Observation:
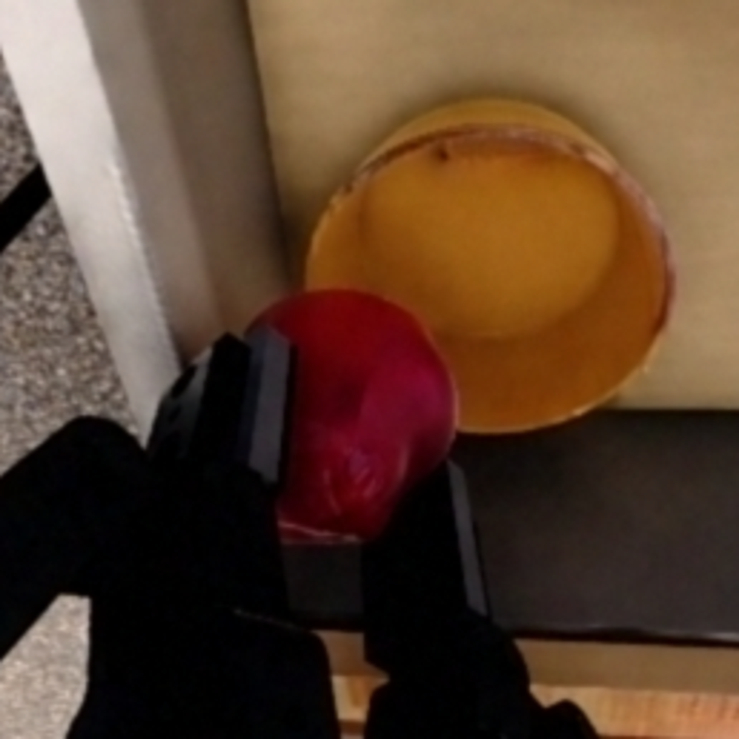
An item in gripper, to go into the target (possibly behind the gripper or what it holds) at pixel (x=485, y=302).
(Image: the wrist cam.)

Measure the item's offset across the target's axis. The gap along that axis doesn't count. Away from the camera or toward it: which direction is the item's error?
Away from the camera.
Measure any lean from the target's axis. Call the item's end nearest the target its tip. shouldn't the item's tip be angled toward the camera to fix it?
yes
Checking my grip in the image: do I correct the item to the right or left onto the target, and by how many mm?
Right, 29 mm
